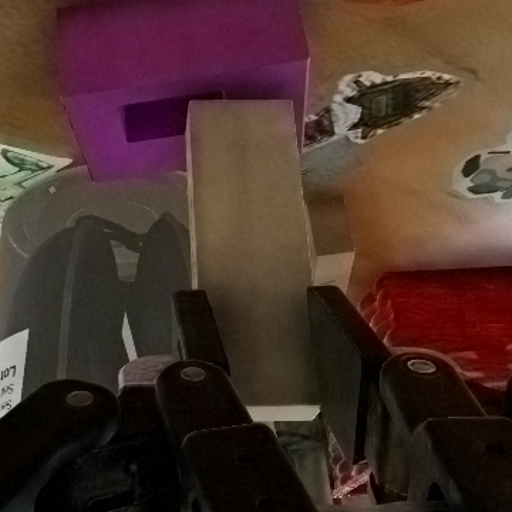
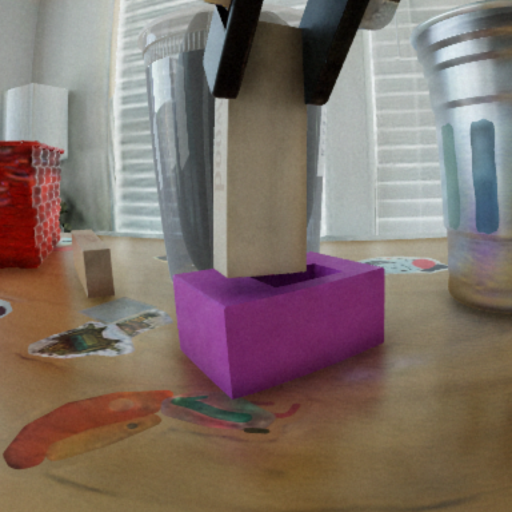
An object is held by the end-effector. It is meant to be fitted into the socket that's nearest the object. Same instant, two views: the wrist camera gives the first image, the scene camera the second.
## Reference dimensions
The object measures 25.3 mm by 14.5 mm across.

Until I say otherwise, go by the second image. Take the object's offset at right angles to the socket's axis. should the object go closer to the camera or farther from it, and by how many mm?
farther from the camera, 11.1 mm

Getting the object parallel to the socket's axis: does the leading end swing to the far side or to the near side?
far side

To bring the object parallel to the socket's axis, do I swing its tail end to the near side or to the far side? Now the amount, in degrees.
3° to the near side

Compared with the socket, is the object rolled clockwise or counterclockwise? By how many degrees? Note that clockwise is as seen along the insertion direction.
9° clockwise

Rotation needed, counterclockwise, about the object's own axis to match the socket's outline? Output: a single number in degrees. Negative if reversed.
9

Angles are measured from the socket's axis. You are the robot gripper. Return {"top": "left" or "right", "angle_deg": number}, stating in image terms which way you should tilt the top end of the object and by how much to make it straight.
{"top": "left", "angle_deg": 2}

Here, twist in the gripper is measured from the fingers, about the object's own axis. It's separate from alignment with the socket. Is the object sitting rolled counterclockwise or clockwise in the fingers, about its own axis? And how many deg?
1° counterclockwise
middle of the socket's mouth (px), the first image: (173, 117)
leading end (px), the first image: (237, 116)
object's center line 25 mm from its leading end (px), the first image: (243, 203)
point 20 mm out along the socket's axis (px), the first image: (181, 183)
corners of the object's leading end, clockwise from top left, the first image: (188, 99), (292, 98), (282, 132), (185, 132)
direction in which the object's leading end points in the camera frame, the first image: [-0.01, -0.91, 0.41]
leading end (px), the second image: (259, 270)
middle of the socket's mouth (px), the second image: (296, 274)
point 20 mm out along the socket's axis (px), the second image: (294, 215)
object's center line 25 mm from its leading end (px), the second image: (259, 189)
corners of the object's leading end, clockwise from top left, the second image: (213, 269), (286, 264), (307, 271), (227, 278)
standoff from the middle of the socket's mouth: 4.6 mm
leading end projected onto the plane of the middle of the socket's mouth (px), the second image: (260, 285)
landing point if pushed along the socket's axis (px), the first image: (234, 101)

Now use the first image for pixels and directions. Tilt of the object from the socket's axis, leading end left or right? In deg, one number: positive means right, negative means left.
4

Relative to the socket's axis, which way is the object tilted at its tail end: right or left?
left

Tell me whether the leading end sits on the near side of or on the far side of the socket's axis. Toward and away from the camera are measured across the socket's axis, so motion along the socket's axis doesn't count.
near side

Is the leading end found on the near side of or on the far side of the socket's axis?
near side
